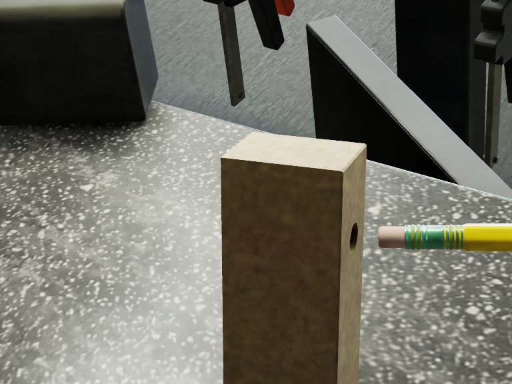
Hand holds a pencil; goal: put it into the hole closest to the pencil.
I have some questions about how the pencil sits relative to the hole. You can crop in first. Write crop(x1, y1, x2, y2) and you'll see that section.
crop(310, 150, 470, 310)
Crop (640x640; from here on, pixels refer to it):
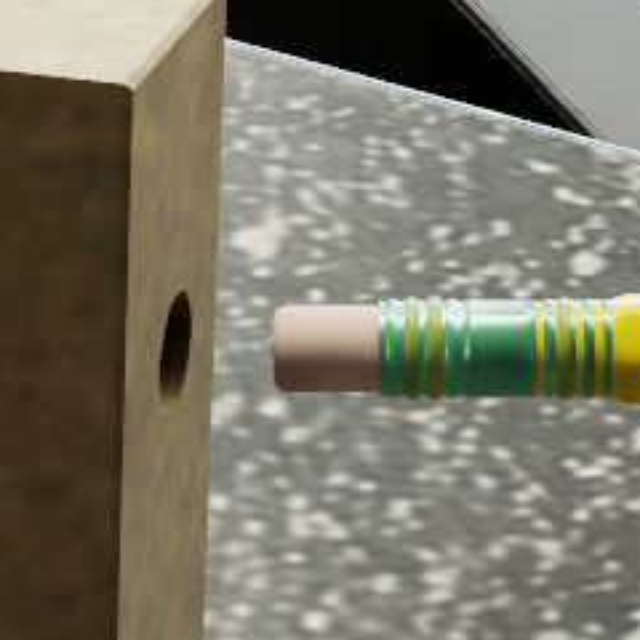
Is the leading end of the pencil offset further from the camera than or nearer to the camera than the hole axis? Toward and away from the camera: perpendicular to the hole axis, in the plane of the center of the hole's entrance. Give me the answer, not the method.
nearer
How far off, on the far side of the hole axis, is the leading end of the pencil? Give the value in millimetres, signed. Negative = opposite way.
-3.3
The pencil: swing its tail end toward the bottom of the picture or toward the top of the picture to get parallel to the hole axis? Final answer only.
down
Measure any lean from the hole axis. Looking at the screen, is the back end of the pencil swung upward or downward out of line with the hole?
upward
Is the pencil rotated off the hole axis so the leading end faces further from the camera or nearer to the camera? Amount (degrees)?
nearer, 10°
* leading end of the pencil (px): (273, 349)
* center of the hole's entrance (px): (175, 352)
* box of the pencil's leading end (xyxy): [272, 306, 275, 392]
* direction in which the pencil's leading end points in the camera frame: [-0.99, 0.01, 0.14]
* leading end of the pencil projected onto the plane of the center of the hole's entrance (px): (167, 335)
